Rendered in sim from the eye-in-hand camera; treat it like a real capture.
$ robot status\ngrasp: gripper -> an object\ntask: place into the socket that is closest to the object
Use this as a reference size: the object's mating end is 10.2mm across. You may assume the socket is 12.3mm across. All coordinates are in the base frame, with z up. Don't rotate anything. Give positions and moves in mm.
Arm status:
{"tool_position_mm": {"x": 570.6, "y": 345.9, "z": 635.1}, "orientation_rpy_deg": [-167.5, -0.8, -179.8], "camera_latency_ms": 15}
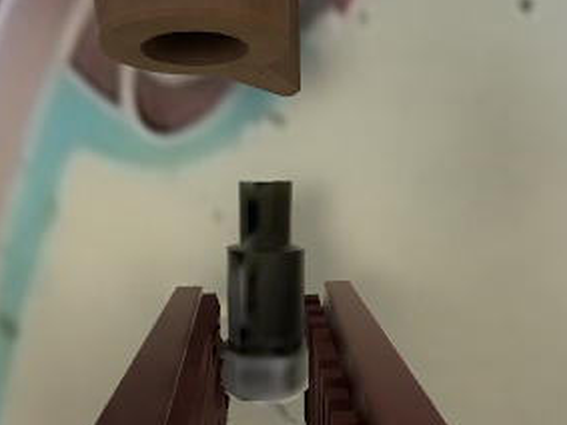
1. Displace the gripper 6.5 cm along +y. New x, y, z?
{"x": 570.6, "y": 410.9, "z": 635.1}
